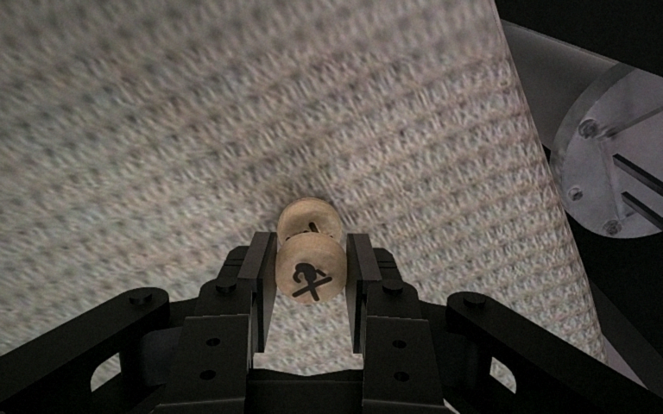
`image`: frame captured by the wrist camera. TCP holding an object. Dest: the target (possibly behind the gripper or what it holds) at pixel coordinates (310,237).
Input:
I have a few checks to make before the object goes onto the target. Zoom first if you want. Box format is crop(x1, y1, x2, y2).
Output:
crop(230, 160, 380, 310)
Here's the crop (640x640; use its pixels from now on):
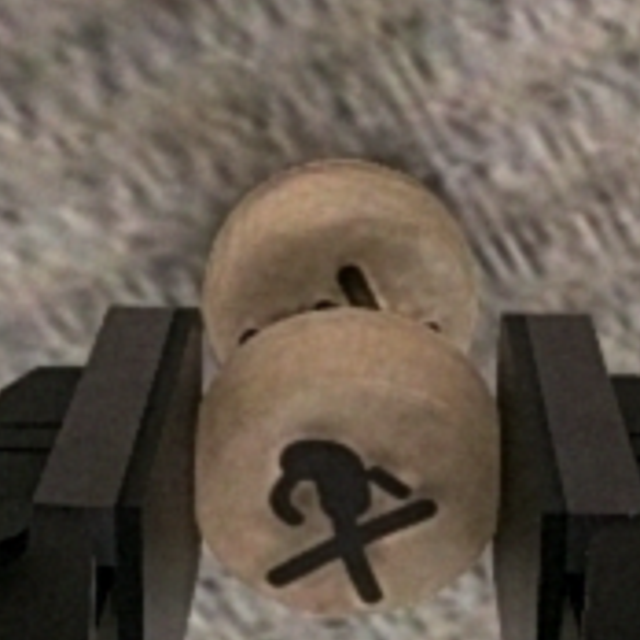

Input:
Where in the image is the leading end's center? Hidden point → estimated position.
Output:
(349, 420)

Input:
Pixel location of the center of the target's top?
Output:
(344, 328)

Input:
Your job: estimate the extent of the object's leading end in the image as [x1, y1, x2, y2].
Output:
[201, 300, 496, 531]

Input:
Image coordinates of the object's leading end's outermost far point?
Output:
(362, 532)

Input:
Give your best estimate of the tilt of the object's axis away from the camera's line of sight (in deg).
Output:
39

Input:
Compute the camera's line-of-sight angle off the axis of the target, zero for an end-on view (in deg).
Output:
33

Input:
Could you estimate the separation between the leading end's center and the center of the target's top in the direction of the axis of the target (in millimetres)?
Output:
18.8

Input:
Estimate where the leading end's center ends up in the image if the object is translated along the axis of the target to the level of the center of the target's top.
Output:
(336, 296)

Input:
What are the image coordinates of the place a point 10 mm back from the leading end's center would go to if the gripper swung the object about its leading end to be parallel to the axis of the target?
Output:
(358, 497)

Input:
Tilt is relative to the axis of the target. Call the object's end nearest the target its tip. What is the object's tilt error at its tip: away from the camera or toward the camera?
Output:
The tip is off by 3° toward the camera.

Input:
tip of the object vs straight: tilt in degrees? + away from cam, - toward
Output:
-3°

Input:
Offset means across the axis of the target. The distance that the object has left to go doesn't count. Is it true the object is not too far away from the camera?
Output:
Yes

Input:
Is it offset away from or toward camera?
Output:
Toward
